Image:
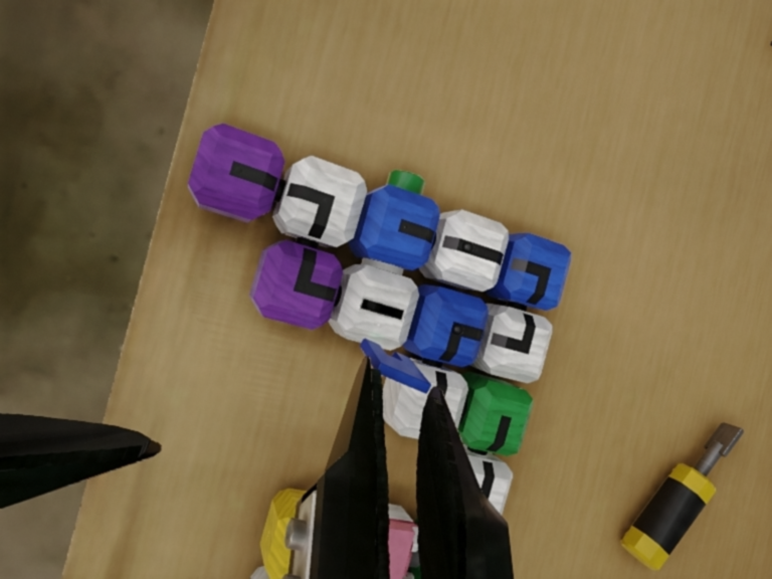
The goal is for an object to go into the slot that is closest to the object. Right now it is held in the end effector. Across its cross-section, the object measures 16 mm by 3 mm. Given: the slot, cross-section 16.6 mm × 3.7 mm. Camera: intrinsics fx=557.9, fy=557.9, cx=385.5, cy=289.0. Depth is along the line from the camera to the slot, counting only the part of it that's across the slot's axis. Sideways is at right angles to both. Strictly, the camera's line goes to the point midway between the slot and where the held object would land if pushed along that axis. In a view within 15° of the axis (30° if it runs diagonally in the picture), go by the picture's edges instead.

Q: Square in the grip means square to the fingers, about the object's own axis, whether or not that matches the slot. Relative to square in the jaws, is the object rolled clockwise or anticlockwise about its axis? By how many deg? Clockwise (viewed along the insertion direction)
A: 8 degrees clockwise
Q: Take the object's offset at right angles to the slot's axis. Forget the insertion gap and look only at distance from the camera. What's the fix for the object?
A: Move it away from the camera.
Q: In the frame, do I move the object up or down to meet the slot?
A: up
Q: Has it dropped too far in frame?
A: Yes
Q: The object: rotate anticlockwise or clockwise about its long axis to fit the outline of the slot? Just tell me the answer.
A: anticlockwise
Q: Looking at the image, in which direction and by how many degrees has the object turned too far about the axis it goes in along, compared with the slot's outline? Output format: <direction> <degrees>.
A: clockwise 9
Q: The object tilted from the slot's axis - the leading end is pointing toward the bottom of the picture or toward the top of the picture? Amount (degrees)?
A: 11 degrees up
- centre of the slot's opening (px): (383, 309)
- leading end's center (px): (382, 349)
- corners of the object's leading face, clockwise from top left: (362, 336), (405, 355), (402, 361), (359, 342)
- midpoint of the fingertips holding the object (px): (395, 371)
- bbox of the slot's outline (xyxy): [361, 298, 404, 319]
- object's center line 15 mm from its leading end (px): (396, 368)
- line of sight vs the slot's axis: 19 degrees
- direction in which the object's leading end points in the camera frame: [-0.26, -0.25, 0.93]
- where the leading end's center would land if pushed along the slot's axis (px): (346, 330)
